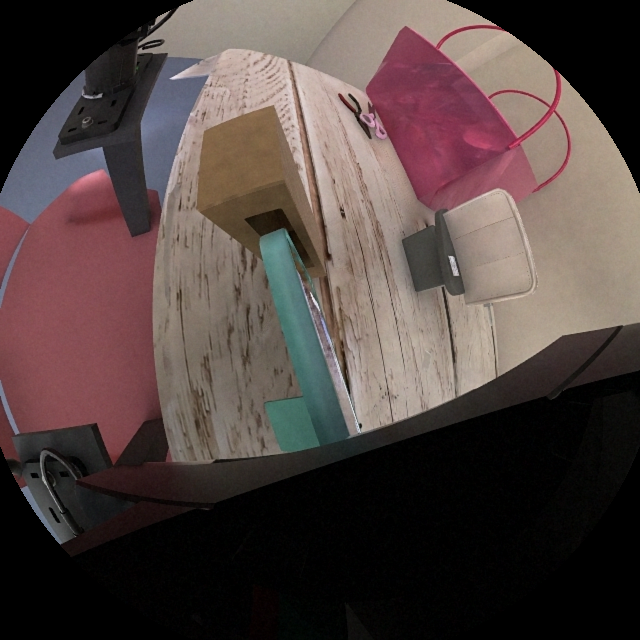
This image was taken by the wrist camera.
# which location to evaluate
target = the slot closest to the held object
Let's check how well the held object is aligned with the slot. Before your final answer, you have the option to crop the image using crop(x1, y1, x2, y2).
crop(150, 120, 520, 490)
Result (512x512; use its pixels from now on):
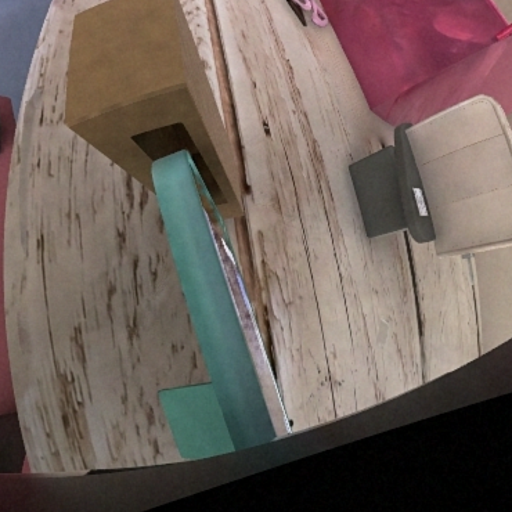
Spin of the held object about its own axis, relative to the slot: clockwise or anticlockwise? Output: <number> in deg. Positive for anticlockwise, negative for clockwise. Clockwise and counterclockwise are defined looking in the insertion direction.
-1.7
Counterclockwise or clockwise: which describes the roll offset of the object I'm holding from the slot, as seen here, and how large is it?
Clockwise, 1.7°.
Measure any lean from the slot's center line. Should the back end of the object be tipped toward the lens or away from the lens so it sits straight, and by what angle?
Away from the lens, 6.5°
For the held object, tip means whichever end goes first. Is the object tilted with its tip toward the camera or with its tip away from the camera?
It's tilted 6.5° with its tip away from the camera.
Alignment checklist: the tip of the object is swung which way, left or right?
left
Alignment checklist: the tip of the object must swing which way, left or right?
right
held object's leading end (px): (194, 192)
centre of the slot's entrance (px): (193, 178)
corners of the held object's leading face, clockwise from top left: (151, 157), (185, 144), (220, 214), (200, 222)
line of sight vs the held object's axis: 64.6 degrees
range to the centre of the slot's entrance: 12.5 cm
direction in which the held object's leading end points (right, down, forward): [-0.30, -0.94, 0.16]
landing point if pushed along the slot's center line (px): (192, 179)
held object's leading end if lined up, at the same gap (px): (195, 192)
